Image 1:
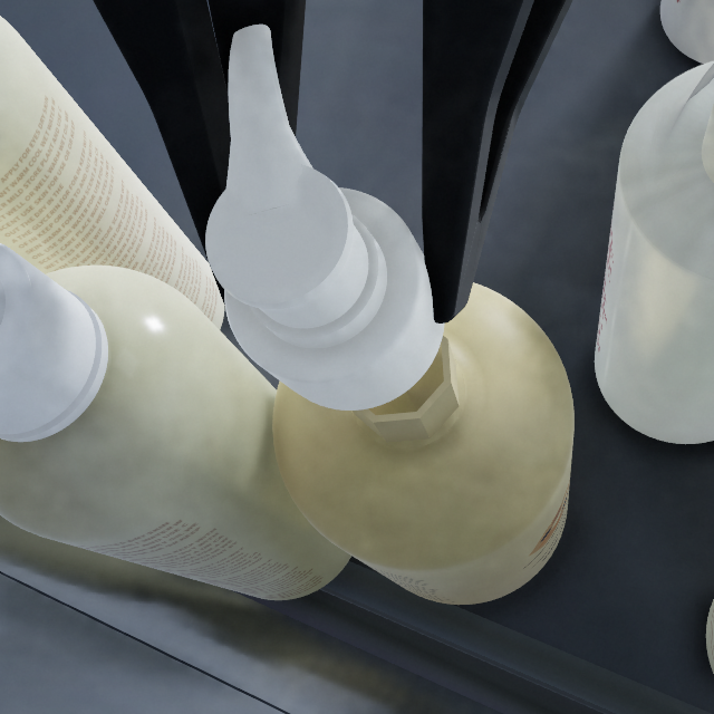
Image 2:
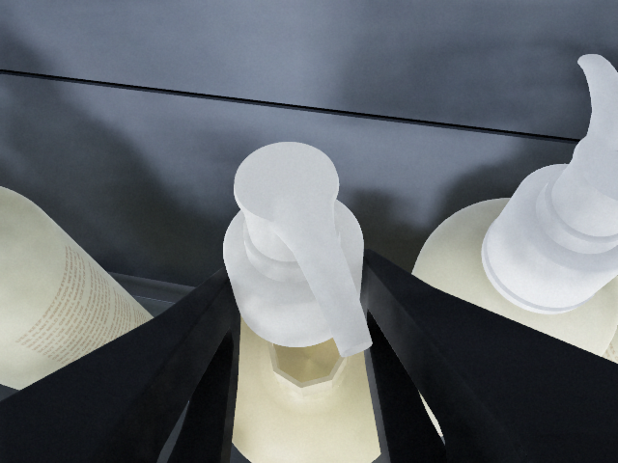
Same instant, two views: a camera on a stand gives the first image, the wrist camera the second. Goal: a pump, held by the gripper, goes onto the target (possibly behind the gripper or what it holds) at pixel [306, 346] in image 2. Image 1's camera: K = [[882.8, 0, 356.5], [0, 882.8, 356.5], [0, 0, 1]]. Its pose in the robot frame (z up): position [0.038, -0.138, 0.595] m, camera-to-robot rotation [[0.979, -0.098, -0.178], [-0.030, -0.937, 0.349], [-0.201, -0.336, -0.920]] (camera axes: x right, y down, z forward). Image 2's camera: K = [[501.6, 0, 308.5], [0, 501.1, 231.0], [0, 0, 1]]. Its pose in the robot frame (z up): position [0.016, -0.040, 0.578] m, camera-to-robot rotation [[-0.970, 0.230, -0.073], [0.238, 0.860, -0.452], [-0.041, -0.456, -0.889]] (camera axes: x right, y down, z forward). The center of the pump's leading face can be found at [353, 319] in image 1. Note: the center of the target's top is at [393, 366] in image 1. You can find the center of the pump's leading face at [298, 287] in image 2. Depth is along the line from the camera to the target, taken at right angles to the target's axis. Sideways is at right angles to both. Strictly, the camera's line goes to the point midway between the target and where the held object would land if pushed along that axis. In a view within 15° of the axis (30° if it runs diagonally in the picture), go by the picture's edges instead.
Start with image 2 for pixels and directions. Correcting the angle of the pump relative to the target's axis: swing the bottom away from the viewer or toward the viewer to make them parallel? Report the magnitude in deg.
7 deg away
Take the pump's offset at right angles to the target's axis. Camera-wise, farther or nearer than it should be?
Farther
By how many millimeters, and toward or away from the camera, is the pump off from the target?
4.7 mm away from the camera.
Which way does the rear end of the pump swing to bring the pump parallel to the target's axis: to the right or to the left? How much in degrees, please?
1 deg left
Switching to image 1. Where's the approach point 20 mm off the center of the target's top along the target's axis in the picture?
[375, 330]
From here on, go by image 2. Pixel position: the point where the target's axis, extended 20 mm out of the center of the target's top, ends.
[303, 326]
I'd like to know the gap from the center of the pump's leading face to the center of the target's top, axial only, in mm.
36.5
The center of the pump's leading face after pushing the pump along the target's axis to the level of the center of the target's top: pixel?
[305, 330]
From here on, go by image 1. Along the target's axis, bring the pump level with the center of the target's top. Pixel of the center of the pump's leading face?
[391, 388]
